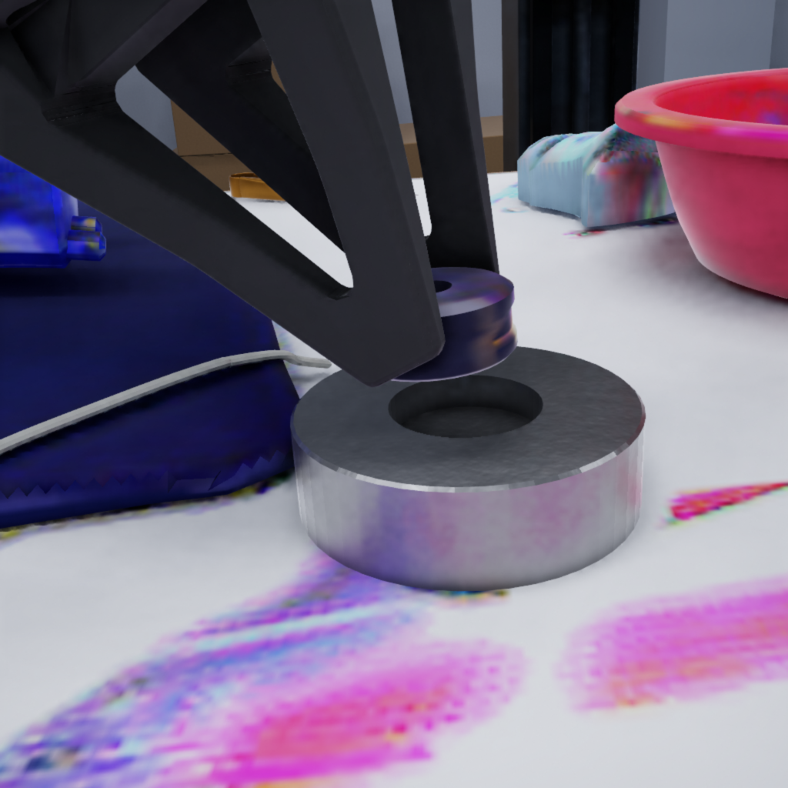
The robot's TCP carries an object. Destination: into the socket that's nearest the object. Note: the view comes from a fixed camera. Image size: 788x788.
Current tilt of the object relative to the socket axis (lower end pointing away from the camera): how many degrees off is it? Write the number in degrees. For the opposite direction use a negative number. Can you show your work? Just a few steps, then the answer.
If it were straight, the object would be seen about 69° from end-on
It's seen about 71° from end-on
Its rear end leans 71 - 69 = 2° away from the camera, so its lower end points toward the camera
=> -2
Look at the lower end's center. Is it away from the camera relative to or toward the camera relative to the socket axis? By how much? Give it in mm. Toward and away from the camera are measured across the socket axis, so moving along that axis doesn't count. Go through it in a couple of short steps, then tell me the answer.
Lower end at (434, 353), socket at (465, 404)
Gap along the axis ≈ 14.7 mm
Pushed straight in, it lands at (437, 433)
Its miss has a component of 28.0 px toward the camera
Scale that way ≈ 2.35 px/mm
Offset = 28.0 / 2.35 = 11.9 mm
=> Toward, 11.9 mm
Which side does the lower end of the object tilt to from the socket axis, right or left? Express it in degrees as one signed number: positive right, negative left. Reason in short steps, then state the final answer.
Lower end at (434, 353)
10 mm back along its center line: (428, 295)
If it were straight, that would be at (431, 295)
The difference has a component of 3.4 px left
At about 6.16 px/mm, that's 3.4 / 6.16 = 0.6 mm
Its rear end leans asin(0.6 / 10) = 3° that way, so its lower end points right
=> 3
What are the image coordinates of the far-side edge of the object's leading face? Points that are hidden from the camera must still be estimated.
(434, 327)
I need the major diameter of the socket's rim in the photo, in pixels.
155 px
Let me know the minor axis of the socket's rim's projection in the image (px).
63 px
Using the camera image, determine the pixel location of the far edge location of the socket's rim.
(463, 375)
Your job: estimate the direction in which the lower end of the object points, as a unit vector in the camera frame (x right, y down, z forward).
[0.11, 0.92, 0.36]
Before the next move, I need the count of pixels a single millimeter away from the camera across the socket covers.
2.2
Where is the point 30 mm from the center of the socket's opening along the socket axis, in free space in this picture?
(460, 243)
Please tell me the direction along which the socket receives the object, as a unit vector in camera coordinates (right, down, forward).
[0.06, 0.92, 0.39]
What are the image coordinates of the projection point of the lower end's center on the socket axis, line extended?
(462, 328)
